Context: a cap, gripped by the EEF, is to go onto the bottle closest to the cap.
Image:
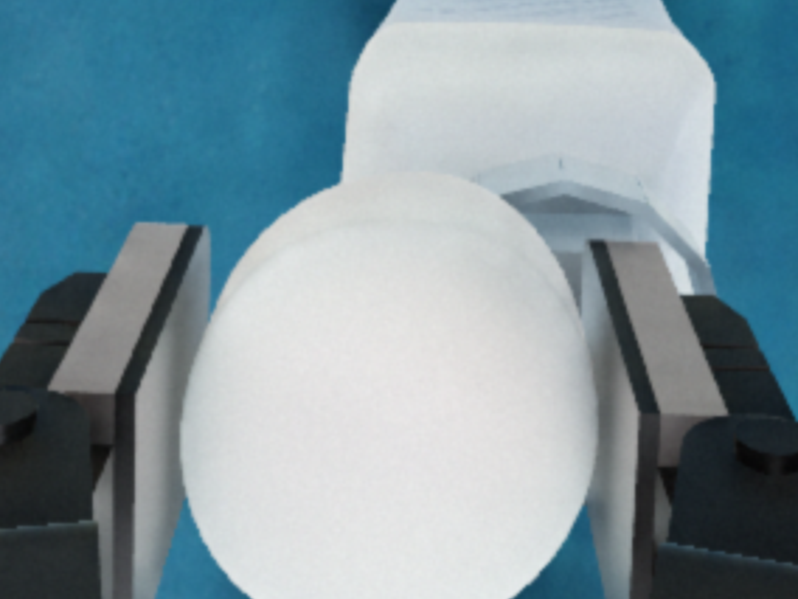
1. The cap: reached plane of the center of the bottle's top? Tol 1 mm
no

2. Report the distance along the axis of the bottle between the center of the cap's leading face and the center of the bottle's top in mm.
6.2 mm

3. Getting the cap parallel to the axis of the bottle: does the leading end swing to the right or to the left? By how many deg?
right, 0.4 degrees

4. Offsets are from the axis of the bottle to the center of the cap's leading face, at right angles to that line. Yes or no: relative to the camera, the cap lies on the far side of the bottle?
No

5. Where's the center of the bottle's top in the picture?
(559, 347)

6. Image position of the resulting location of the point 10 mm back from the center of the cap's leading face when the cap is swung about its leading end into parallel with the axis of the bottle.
(389, 407)

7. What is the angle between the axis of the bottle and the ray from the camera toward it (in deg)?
20.4 degrees

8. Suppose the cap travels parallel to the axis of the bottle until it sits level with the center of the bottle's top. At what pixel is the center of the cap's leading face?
(396, 340)

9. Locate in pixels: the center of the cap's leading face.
(394, 364)

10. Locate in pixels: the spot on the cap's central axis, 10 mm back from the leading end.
(390, 405)

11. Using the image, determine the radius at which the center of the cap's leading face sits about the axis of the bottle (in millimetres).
15.8 mm

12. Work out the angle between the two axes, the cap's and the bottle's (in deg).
1.0 degrees
